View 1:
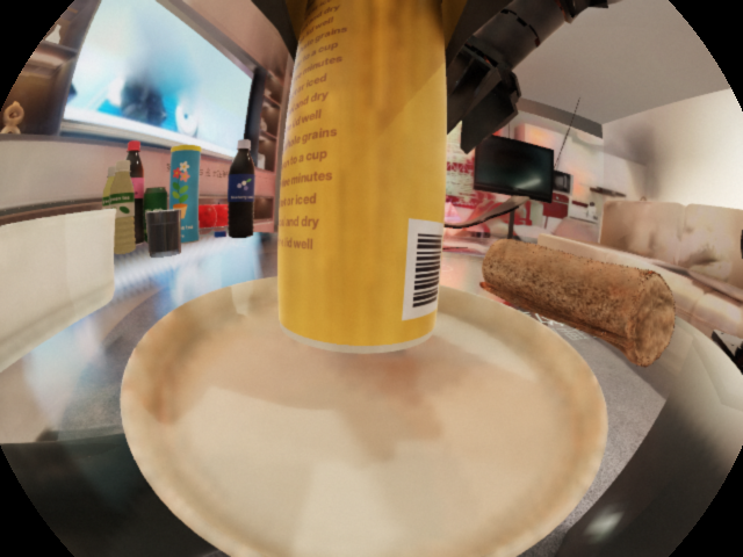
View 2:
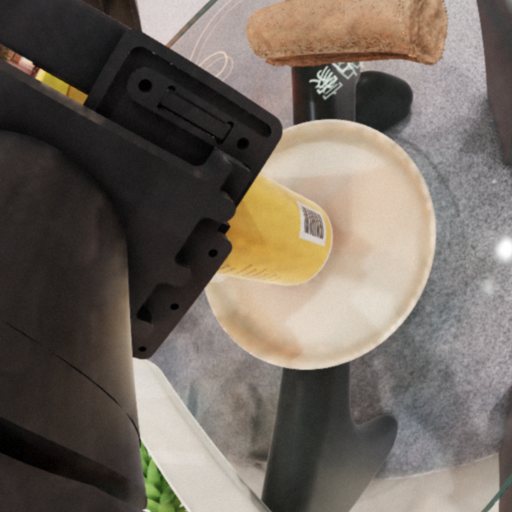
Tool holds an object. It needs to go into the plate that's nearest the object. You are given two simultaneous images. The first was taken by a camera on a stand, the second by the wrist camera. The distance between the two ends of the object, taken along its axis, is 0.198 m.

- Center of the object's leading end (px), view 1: (357, 321)
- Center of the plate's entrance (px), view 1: (362, 330)
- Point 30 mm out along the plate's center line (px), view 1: (366, 261)
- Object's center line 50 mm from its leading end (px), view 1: (362, 200)
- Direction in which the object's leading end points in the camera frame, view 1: [-0.05, 0.98, 0.17]
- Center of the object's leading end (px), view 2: (293, 242)
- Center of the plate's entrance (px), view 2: (298, 239)
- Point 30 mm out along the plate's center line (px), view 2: (277, 233)
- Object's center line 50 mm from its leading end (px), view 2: (250, 227)
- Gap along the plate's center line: 4 mm
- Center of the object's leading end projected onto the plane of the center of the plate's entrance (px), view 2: (296, 242)
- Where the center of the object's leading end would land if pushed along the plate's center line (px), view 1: (356, 330)

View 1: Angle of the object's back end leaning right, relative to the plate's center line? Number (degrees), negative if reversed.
-0.4

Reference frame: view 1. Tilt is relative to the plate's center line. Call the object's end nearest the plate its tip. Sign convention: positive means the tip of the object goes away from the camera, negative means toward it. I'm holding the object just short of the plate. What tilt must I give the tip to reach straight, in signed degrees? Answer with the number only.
5.1

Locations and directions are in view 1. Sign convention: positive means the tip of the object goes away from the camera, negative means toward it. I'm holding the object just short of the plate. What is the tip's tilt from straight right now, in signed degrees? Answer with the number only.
-5.1

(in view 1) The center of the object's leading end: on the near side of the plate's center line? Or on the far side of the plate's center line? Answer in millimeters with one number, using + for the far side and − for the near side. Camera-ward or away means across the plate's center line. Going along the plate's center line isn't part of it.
-1

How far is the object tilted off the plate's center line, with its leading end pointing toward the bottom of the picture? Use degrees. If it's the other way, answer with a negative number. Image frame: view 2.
1.6

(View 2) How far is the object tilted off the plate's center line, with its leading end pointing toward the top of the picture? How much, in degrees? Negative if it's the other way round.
-1.6
